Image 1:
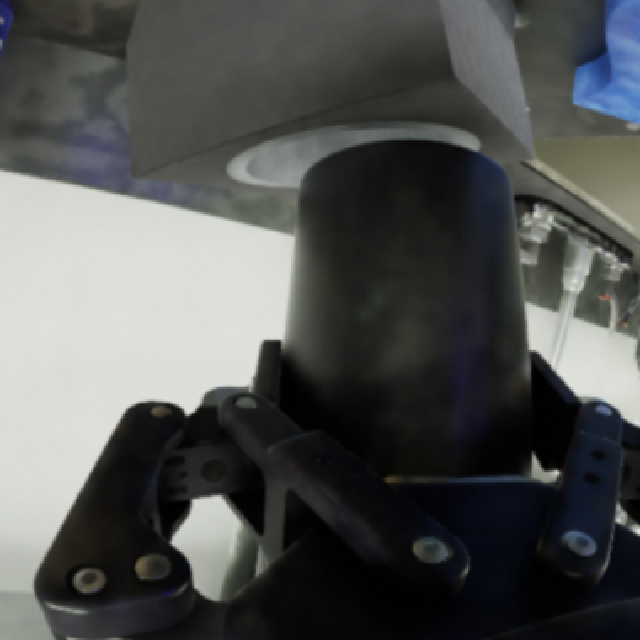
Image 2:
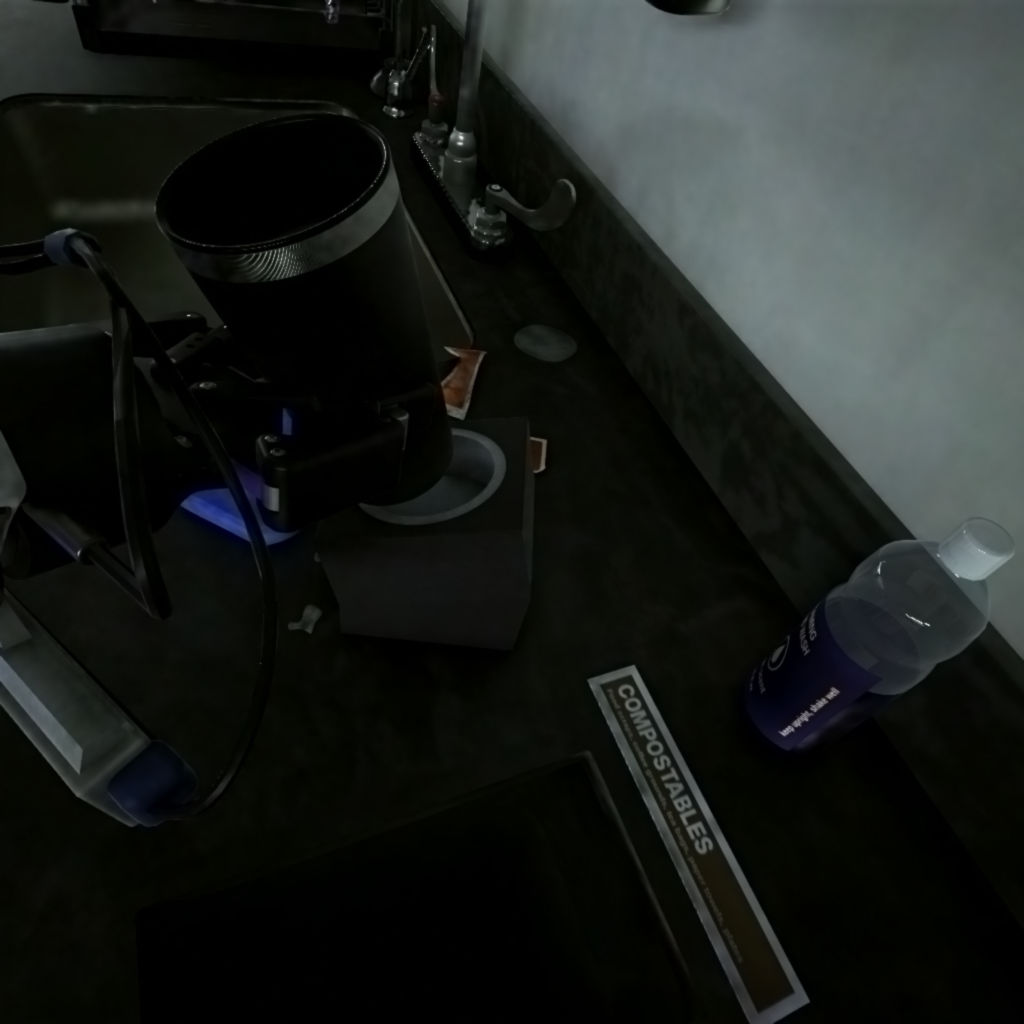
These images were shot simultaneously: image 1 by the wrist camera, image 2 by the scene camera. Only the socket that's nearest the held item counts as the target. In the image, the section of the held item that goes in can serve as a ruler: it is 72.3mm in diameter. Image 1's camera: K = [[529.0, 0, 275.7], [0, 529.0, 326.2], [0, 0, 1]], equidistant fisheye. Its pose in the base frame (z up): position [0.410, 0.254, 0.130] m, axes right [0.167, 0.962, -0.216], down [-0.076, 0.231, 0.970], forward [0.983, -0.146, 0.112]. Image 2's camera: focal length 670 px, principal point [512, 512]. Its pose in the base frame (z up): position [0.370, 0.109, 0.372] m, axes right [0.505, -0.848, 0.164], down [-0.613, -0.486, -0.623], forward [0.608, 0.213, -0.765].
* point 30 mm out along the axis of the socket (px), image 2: [418, 428]
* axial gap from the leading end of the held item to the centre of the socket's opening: 0.0118 m
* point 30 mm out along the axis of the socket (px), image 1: [363, 246]
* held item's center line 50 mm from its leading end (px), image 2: [367, 394]
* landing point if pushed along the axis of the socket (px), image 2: [398, 473]
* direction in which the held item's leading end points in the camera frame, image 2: [0.12, 0.55, 0.82]
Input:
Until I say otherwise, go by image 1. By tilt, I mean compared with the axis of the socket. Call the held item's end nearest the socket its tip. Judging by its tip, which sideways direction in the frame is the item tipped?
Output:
Right
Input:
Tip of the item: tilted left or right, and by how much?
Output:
Right by 6°
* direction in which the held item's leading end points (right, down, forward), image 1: [0.05, -0.99, 0.14]
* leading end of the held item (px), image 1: [405, 185]
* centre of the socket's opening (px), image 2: [429, 472]
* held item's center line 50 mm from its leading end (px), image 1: [405, 338]
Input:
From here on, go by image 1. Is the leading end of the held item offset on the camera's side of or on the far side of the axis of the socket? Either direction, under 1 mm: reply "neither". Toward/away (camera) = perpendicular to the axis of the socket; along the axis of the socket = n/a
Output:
camera's side
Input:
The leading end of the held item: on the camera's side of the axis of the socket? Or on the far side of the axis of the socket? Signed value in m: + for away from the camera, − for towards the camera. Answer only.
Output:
-0.0073
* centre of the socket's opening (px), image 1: [353, 160]
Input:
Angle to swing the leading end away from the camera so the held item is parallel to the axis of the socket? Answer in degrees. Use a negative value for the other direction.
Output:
-14
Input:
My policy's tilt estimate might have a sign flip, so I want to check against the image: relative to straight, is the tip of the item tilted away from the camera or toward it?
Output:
The tip is tilted away from the camera.
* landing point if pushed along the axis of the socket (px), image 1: [401, 150]
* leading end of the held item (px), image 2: [394, 457]
